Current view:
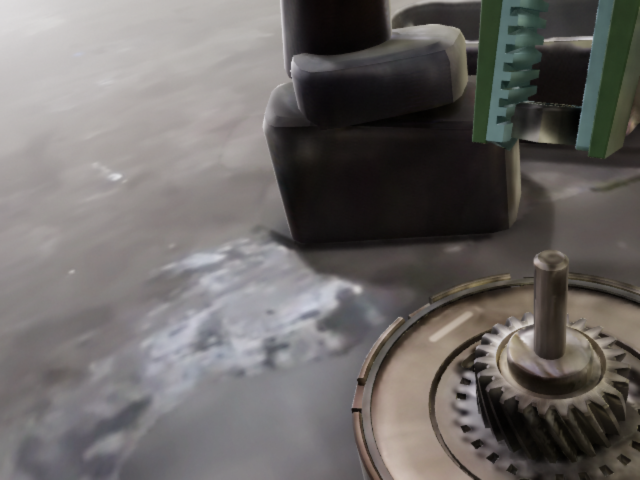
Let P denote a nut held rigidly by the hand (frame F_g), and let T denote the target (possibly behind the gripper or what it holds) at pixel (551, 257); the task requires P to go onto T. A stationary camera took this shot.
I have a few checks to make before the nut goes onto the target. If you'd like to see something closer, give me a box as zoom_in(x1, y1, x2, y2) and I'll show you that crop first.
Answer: zoom_in(410, 80, 640, 310)
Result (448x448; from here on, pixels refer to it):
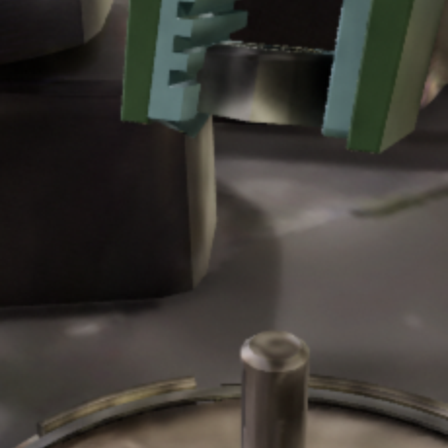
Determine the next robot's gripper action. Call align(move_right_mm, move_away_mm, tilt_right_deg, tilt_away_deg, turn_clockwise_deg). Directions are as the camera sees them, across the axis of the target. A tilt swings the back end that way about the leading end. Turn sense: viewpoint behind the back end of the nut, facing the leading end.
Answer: align(1.1, -0.3, -8, -23, 0)
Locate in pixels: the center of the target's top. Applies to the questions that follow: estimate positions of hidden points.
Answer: (274, 345)
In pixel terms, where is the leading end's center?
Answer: (269, 116)
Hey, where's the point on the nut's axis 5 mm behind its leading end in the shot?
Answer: (276, 76)
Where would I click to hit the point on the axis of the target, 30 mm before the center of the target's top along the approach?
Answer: (278, 156)
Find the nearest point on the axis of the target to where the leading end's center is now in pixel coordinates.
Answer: (279, 117)
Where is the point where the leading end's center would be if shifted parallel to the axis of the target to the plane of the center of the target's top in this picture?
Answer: (266, 343)
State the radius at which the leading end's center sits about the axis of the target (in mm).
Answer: 1.1 mm
